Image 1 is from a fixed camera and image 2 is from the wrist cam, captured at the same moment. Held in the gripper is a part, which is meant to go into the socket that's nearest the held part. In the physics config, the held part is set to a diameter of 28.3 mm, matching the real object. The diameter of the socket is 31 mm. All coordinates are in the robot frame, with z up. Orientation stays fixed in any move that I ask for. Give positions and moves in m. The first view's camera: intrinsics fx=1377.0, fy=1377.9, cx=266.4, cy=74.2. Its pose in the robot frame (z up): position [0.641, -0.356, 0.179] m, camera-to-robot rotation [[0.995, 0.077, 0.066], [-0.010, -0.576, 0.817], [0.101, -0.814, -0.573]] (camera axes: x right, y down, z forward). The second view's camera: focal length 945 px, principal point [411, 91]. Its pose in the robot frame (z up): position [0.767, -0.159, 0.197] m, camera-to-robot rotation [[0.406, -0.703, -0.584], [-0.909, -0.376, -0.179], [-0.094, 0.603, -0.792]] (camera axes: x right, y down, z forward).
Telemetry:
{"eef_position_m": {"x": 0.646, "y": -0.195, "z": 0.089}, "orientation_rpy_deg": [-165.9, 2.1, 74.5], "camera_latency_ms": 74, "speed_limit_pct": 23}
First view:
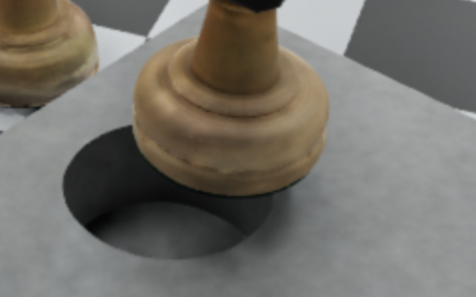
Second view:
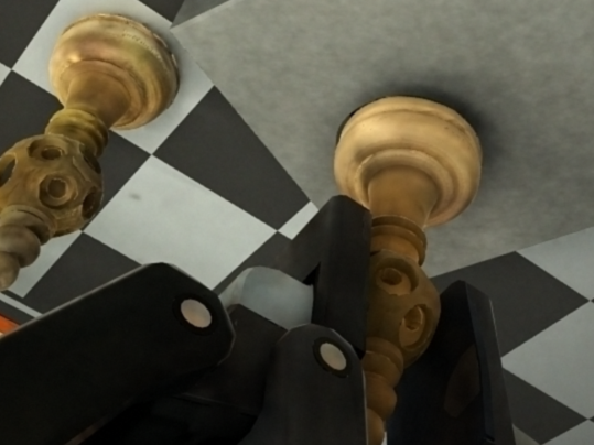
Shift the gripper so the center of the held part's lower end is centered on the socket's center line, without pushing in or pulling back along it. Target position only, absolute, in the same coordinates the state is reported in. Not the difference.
{"x": 0.638, "y": -0.197, "z": 0.089}
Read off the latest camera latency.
74 ms
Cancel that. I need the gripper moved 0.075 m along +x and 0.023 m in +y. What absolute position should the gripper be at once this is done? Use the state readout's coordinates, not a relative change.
{"x": 0.721, "y": -0.172, "z": 0.089}
